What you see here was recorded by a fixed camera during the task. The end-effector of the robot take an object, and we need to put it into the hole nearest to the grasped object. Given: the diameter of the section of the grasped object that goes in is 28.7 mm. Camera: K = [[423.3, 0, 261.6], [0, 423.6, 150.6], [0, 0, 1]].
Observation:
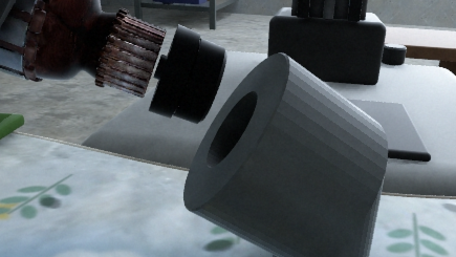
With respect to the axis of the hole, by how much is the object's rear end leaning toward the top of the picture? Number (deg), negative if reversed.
-12
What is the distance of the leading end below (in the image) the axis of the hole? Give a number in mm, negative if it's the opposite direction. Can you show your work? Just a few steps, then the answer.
Leading end at (213, 87), hole at (231, 128)
Gap along the axis ≈ 12.4 mm
Pushed straight in, it lands at (244, 107)
Its miss has a component of 25.0 px toward the top of the picture
Scale that way ≈ 2.96 px/mm
Offset = 25.0 / 2.96 = 8.4 mm
=> -8.4
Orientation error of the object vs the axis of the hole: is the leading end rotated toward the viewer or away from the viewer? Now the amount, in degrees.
3° toward
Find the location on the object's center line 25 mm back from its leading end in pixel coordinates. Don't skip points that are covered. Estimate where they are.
(138, 58)
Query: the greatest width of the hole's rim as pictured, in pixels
89
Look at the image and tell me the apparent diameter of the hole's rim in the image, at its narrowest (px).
23
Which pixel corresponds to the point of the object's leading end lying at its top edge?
(227, 48)
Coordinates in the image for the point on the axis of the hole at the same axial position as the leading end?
(200, 109)
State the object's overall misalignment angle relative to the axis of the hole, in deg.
12
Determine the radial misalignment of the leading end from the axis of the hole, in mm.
8.5
